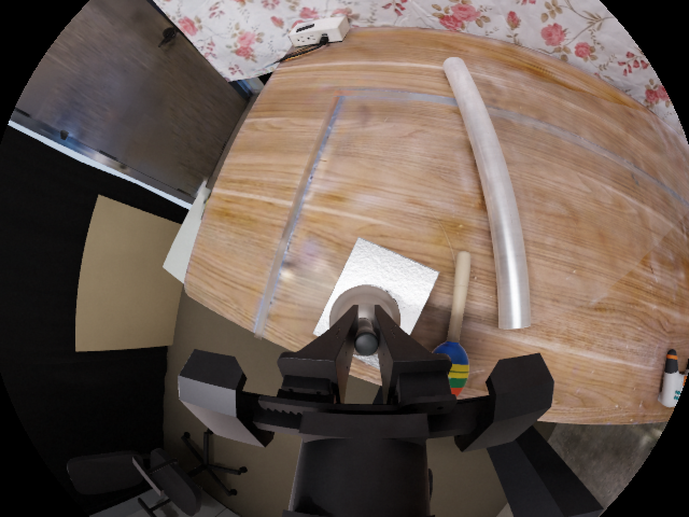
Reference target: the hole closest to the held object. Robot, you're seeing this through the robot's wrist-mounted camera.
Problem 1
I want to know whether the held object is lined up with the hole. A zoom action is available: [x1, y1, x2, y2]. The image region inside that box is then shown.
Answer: [250, 190, 460, 400]
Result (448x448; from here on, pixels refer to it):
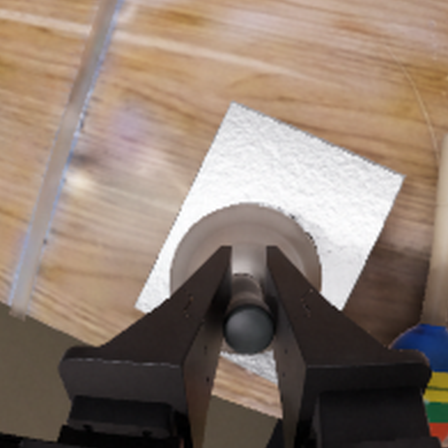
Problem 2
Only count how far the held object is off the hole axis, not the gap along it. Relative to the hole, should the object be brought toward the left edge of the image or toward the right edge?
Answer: It should be brought toward the left edge.
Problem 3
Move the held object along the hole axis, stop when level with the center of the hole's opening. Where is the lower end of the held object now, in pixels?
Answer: (257, 275)
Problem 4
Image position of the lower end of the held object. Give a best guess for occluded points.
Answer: (245, 280)
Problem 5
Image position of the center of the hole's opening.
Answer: (251, 270)
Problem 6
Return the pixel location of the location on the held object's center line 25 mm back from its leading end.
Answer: (245, 286)
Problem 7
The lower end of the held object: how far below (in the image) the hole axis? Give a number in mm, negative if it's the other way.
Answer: 2.9
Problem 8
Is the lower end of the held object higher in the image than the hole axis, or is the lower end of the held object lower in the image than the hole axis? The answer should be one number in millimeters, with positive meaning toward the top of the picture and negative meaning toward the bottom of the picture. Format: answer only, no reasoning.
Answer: -2.9
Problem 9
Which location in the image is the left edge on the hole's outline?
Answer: (184, 269)
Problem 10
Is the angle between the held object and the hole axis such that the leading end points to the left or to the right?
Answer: left
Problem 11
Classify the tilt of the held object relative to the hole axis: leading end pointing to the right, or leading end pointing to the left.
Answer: left
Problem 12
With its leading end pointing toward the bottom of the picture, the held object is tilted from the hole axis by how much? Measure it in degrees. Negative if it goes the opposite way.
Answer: -1
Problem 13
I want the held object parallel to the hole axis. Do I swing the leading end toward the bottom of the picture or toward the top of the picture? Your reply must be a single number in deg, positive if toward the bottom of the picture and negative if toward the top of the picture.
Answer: 1
